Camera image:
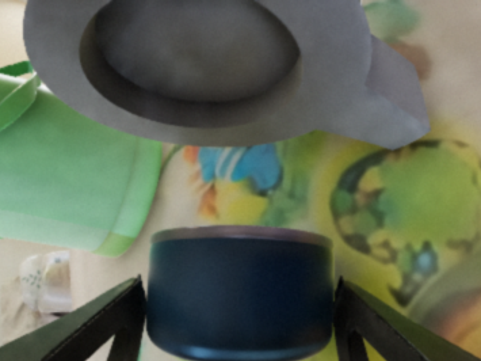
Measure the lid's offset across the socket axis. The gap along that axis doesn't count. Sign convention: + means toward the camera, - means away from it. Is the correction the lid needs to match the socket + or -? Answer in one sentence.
The correction is +.
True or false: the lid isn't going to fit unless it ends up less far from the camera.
True
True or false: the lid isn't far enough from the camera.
False
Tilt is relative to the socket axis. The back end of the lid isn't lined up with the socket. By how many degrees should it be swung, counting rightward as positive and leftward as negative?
-3.4°
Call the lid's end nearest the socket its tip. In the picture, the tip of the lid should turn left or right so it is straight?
right
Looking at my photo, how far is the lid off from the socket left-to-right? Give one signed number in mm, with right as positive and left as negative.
+27.3 mm
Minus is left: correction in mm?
-27.3 mm
